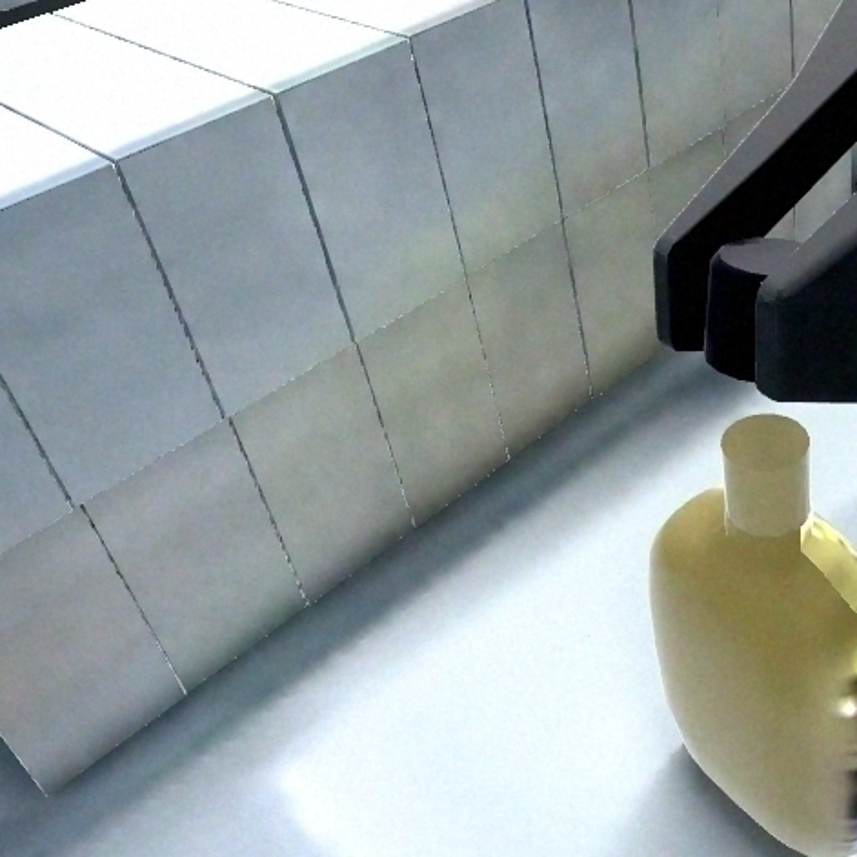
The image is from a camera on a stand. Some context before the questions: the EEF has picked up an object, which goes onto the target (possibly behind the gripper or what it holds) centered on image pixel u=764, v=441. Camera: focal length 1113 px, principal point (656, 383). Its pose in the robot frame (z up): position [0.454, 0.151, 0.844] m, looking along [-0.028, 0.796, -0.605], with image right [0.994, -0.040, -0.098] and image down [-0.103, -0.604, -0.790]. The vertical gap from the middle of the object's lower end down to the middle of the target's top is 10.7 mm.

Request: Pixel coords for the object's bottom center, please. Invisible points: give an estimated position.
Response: (763, 360)

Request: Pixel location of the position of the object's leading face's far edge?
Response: (760, 335)

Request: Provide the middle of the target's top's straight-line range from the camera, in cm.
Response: 14.5 cm

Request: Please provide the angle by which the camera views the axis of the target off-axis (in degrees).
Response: 49

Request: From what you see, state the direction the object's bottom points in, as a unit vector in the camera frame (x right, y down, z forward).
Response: [-0.04, 0.89, 0.45]

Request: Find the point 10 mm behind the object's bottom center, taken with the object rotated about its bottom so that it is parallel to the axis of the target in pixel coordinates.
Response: (759, 294)

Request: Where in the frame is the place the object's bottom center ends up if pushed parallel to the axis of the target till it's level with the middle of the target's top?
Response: (766, 425)

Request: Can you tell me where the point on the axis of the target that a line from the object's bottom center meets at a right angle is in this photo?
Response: (761, 376)

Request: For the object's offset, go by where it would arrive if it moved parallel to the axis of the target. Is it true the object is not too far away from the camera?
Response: No

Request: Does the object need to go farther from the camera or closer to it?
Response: Closer to the camera, by 3 mm.

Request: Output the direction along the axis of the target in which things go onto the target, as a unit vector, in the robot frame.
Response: [0.00, 0.00, -1.00]

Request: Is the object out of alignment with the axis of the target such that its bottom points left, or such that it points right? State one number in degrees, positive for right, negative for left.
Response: -8

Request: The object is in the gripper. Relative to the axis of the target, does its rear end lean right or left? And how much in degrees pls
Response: 8° right

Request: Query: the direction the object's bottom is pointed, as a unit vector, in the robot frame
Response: [-0.15, -0.17, -0.97]

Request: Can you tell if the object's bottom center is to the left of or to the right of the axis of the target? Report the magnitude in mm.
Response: 0 mm

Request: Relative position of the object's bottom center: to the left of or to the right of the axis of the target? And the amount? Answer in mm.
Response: 0 mm

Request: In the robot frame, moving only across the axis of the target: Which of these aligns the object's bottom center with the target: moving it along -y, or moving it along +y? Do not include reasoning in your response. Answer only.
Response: -y

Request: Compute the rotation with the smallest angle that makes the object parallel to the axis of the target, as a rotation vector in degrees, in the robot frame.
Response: [10, -9, 0]

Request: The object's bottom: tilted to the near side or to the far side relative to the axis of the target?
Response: near side
